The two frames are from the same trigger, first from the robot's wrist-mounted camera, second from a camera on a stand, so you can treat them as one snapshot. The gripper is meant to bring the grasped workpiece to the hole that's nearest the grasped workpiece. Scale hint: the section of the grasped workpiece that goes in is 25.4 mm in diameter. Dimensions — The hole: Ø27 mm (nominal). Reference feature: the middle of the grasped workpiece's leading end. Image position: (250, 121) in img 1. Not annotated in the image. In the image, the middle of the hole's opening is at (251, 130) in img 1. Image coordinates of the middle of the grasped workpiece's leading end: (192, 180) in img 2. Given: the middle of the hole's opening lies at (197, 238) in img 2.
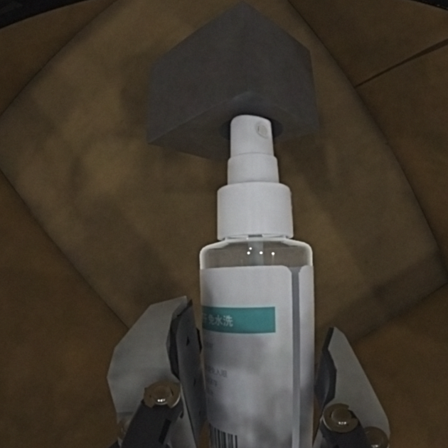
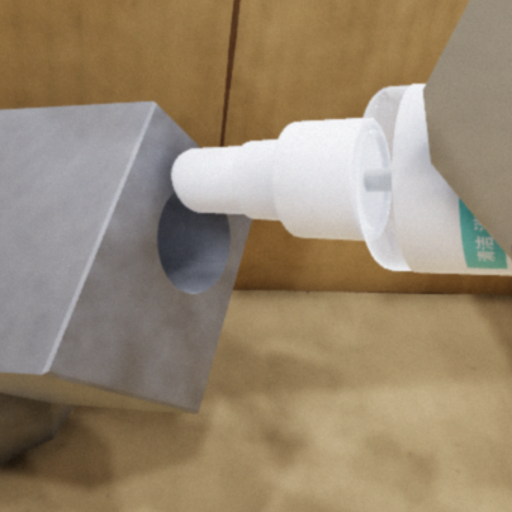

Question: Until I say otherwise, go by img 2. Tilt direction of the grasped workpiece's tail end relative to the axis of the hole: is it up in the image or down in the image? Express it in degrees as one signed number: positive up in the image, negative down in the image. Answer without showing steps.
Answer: -1

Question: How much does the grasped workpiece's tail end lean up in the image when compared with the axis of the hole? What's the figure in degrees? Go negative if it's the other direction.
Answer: -1

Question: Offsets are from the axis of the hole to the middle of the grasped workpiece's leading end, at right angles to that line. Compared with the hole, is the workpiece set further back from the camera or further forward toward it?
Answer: Further forward

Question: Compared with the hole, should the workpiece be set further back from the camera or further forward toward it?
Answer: Further back
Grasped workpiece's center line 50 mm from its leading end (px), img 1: (255, 253)
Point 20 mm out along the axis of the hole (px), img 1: (253, 174)
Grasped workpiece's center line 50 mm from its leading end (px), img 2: (397, 180)
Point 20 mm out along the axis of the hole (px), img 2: (271, 238)
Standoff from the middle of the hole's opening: 3.0 mm
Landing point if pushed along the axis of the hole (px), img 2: (180, 180)
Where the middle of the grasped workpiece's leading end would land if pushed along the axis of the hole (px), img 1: (250, 114)
